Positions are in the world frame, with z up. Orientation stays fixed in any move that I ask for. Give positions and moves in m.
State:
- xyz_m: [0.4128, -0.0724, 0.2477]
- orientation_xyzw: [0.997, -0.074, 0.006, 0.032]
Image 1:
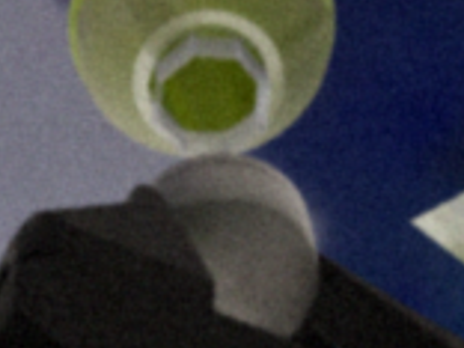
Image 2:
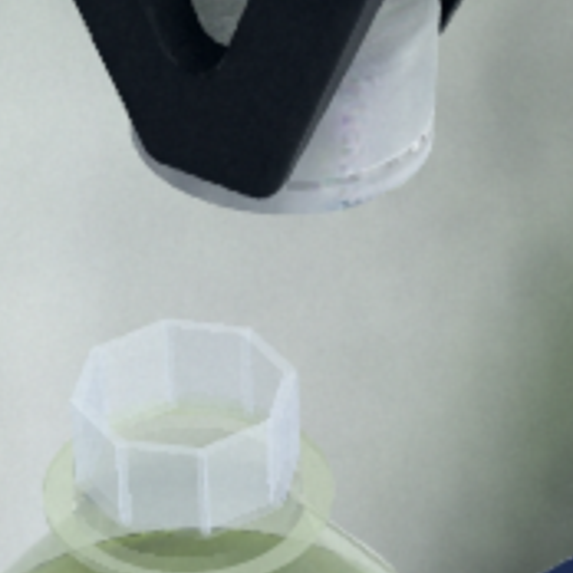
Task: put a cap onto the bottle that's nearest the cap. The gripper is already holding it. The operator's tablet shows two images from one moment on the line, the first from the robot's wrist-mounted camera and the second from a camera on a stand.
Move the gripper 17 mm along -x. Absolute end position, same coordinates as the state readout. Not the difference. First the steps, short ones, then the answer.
Now at [0.4128, -0.0724, 0.2477]
Move by [-0.0170, 0.0000, 0.0000]
x: 0.4128 - 0.0170 = 0.3958
y: -0.0724 + 0.0000 = -0.0724
z: 0.2477 + 0.0000 = 0.2477
So: [0.3958, -0.0724, 0.2477]
